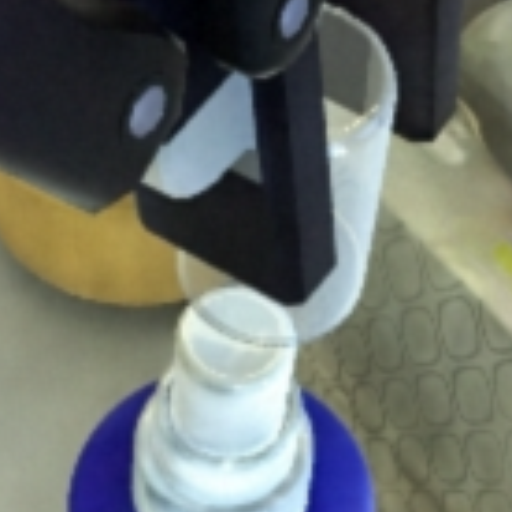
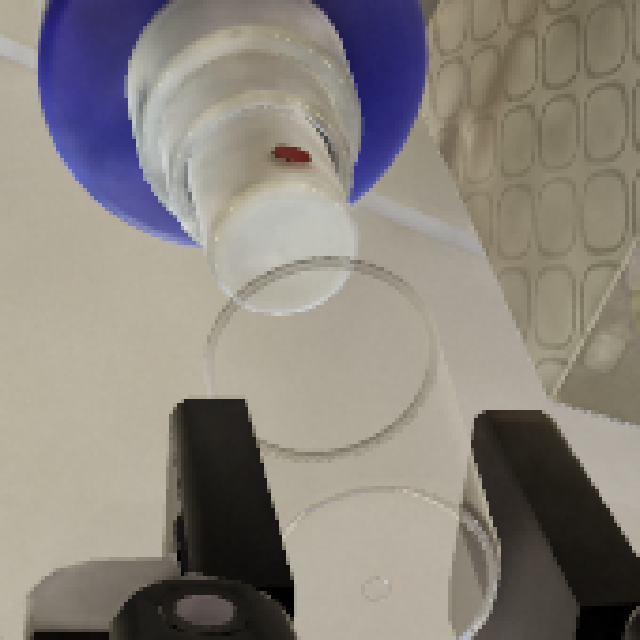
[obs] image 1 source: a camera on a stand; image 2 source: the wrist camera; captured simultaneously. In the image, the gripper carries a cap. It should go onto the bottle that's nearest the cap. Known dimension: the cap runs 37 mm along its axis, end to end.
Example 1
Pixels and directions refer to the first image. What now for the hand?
Move the cap 3.8 mm left. Then push it straight on.
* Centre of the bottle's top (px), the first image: [235, 335]
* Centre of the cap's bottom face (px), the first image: [270, 263]
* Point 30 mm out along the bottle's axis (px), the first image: [243, 201]
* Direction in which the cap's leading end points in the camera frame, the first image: [0.15, 0.50, 0.85]
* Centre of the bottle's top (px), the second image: [284, 250]
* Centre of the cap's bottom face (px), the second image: [320, 360]
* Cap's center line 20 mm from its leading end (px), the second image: [348, 474]
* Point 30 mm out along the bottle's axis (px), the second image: [322, 391]
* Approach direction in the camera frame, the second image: [-0.03, -0.50, 0.86]
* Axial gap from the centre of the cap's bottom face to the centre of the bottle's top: 17.9 mm
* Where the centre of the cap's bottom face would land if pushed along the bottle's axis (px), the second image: [298, 279]
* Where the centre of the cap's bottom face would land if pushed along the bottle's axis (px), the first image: [263, 339]
